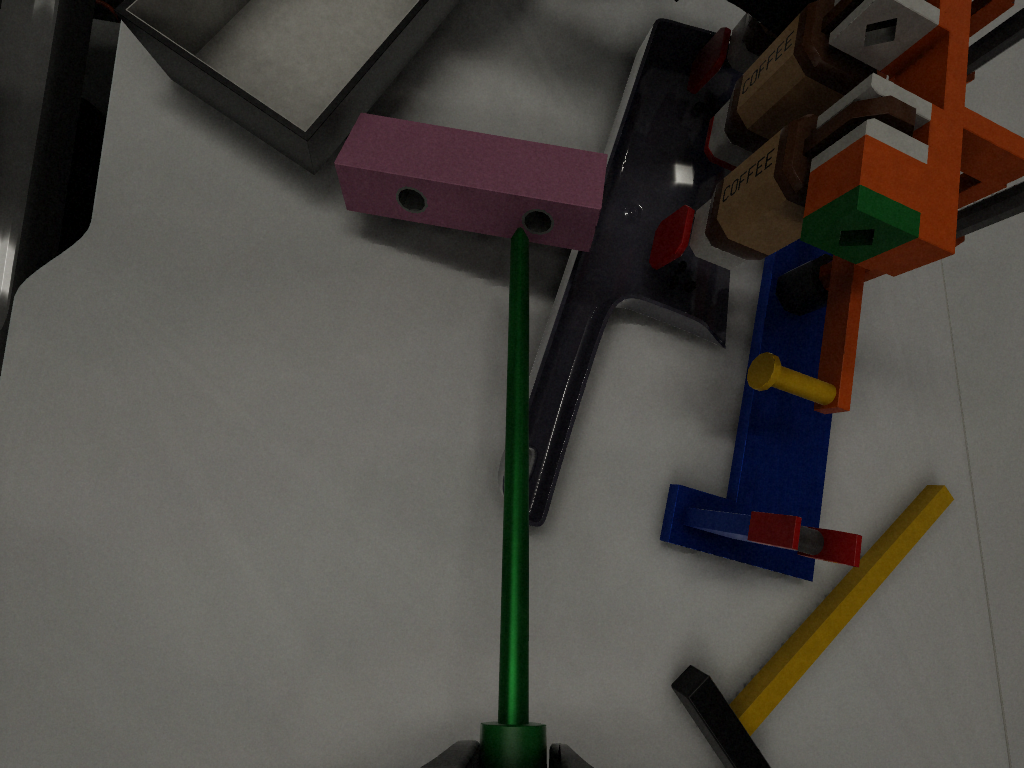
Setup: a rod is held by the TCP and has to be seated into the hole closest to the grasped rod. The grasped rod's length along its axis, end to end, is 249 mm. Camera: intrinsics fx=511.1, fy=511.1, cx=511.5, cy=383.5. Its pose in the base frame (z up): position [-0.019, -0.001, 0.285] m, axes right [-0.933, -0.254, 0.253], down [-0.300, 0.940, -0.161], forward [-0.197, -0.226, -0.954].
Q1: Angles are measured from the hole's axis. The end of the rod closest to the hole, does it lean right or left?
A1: It leans left.

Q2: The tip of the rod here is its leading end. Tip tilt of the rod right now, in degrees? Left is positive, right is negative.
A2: +9°

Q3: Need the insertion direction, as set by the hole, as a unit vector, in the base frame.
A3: [0.00, -0.95, -0.30]

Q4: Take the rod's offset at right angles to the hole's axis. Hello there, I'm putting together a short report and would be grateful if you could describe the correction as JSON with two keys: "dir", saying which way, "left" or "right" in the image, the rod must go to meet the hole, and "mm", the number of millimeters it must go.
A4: {"dir": "right", "mm": 8.0}

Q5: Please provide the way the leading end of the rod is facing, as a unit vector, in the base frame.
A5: [0.14, -0.93, -0.34]

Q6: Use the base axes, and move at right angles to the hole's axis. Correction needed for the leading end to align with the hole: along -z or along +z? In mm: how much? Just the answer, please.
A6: +z, 2.3 mm

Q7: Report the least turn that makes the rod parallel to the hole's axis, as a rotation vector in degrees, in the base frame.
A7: [-3, 2, -8]
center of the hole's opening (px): (537, 222)
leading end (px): (519, 229)
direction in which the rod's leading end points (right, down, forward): [0.02, -0.86, 0.50]
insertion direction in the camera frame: [0.17, -0.85, 0.50]
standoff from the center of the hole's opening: 6.7 mm
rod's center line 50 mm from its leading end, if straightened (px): (502, 307)
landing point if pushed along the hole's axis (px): (522, 220)
